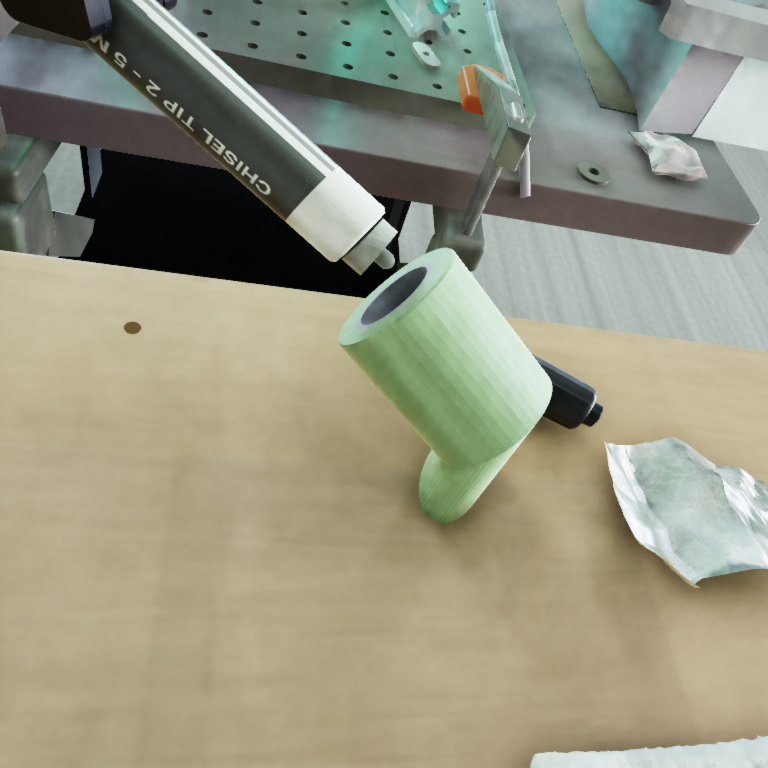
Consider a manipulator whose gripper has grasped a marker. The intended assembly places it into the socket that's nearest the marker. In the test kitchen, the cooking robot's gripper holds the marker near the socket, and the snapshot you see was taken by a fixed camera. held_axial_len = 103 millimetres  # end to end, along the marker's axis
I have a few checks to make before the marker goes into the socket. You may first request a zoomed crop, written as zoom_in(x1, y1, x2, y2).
zoom_in(210, 0, 650, 440)
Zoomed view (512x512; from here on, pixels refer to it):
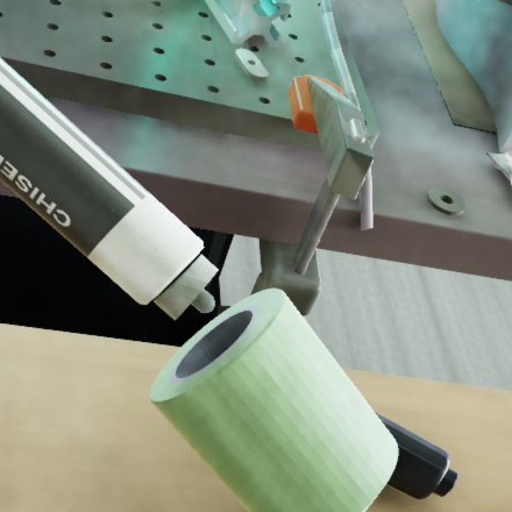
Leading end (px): (212, 310)
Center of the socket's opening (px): (213, 343)
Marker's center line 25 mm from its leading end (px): (115, 221)

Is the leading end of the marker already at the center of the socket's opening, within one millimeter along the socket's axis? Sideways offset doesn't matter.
No
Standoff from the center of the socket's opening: 5.6 mm
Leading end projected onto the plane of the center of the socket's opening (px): (229, 331)

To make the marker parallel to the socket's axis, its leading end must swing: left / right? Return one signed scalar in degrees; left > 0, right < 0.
8.7

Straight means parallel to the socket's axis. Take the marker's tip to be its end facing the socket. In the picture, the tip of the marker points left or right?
right

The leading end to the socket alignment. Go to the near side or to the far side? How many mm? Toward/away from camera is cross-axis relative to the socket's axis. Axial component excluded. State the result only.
0.9 mm to the far side

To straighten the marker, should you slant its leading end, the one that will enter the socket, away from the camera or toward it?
away

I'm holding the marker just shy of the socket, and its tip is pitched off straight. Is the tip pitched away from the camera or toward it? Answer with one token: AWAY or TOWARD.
TOWARD
